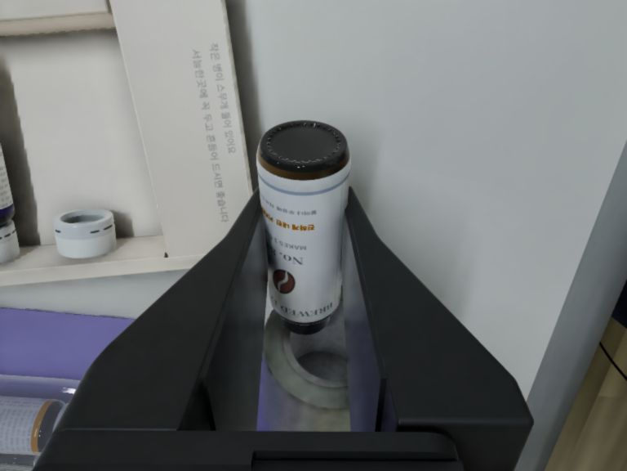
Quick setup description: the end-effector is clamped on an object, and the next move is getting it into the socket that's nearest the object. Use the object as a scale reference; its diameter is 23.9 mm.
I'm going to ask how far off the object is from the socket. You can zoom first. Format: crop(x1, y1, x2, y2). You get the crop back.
crop(130, 40, 470, 380)
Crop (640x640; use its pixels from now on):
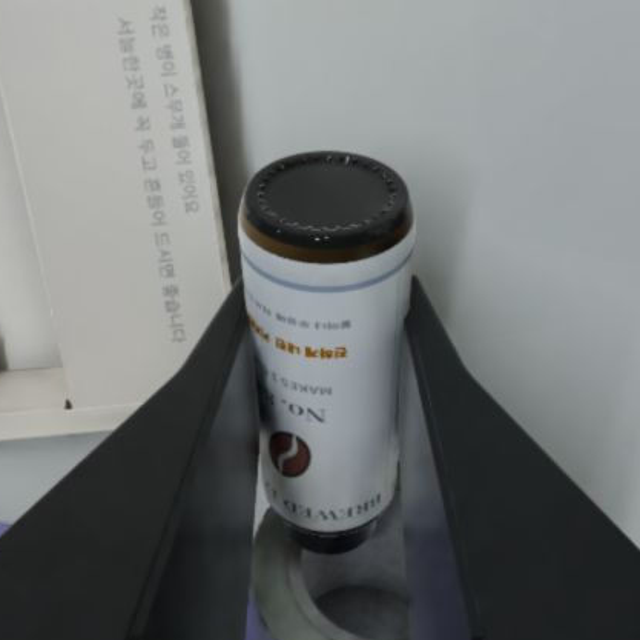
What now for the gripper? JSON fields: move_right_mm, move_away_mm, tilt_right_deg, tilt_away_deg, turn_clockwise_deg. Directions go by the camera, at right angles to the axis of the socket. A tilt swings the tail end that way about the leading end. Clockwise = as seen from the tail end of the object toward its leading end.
{"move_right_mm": 10.8, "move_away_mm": -4.9, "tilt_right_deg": 5, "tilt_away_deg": -5, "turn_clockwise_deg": 0}
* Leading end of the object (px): (329, 514)
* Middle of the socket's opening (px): (379, 564)
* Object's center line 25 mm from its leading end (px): (329, 424)
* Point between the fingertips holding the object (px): (334, 308)
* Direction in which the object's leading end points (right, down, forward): [-0.01, 0.73, 0.69]
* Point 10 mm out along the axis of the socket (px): (385, 538)
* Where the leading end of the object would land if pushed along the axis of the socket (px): (327, 530)
